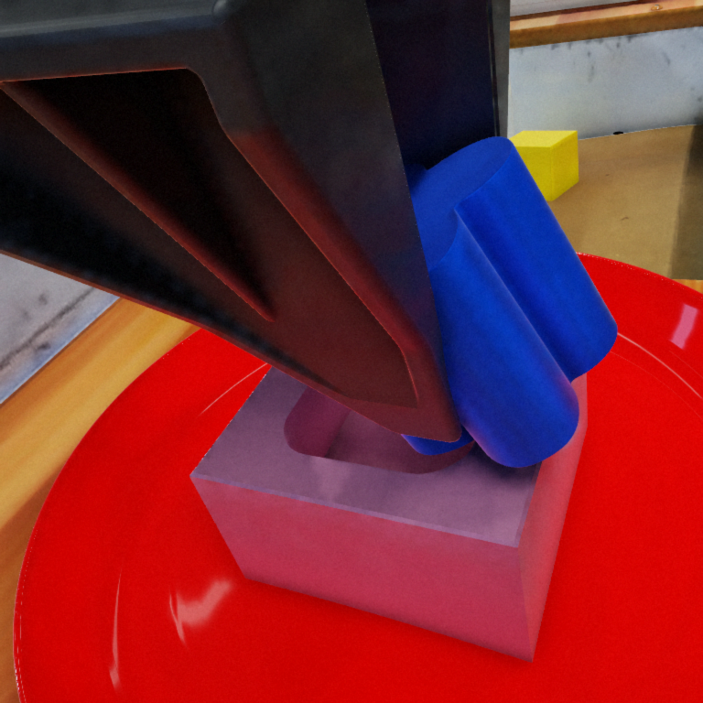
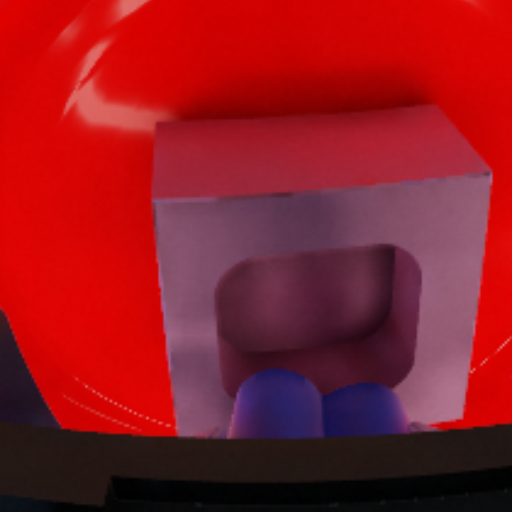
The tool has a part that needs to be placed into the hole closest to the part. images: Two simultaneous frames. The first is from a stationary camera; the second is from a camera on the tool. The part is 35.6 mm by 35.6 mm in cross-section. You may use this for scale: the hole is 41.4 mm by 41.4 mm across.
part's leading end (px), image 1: x=508, y=382
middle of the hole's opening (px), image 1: x=394, y=392
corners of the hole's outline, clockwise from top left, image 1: x=347, y=327, x=514, y=340, x=459, y=482, x=266, y=447
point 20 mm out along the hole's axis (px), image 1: x=375, y=316
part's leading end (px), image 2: x=312, y=448
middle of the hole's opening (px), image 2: x=319, y=332
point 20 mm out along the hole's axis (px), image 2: x=338, y=396
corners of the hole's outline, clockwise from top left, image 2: x=212, y=257, x=424, y=238, x=412, y=391, x=223, y=412
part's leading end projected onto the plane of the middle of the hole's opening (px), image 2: x=305, y=421
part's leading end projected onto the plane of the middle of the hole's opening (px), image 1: x=512, y=417

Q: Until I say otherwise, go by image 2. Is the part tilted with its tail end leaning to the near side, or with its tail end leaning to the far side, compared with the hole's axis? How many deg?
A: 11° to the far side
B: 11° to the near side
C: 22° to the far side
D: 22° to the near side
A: D

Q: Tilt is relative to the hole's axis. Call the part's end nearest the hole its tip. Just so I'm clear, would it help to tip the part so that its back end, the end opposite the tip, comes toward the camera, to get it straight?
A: No

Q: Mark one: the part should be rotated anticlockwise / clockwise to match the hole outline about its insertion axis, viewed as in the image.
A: anticlockwise

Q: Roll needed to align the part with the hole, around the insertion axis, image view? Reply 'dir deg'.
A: ccw 13

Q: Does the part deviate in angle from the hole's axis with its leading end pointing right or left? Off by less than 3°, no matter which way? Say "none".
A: right

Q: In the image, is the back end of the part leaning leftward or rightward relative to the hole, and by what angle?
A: Leftward, 4°

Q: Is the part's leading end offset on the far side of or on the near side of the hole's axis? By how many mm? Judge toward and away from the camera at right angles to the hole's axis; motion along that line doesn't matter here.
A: far side, 25.0 mm

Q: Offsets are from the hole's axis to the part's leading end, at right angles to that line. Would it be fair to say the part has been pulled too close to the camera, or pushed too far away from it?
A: pushed

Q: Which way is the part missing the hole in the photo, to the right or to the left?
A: It's missing it to the left.

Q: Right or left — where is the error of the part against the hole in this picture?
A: Left

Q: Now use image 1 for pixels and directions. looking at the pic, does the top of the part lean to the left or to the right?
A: left
